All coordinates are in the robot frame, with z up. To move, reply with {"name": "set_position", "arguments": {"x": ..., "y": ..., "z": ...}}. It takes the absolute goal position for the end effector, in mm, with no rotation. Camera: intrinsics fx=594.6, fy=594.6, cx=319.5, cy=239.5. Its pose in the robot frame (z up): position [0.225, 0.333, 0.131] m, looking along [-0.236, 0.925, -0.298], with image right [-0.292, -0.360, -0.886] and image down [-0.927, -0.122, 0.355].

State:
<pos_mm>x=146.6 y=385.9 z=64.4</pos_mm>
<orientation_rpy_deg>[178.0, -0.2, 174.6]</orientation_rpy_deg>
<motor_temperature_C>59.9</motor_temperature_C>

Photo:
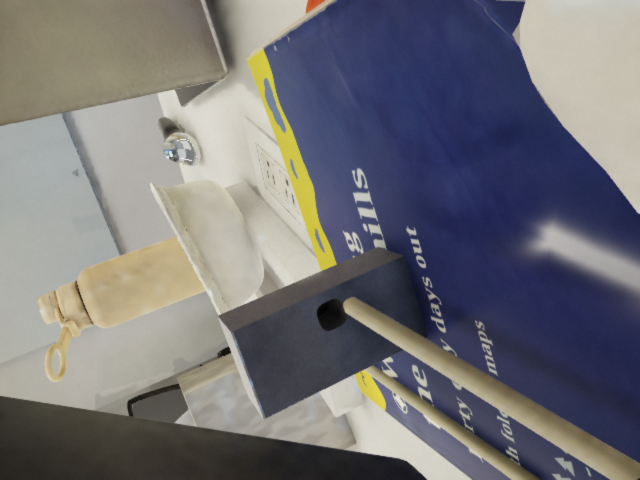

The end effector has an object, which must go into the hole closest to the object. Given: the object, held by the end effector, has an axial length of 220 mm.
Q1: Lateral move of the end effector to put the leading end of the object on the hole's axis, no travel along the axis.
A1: {"name": "set_position", "arguments": {"x": 142.9, "y": 385.9, "z": 68.9}}
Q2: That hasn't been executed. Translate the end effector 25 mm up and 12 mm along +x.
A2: {"name": "set_position", "arguments": {"x": 158.6, "y": 385.9, "z": 89.4}}
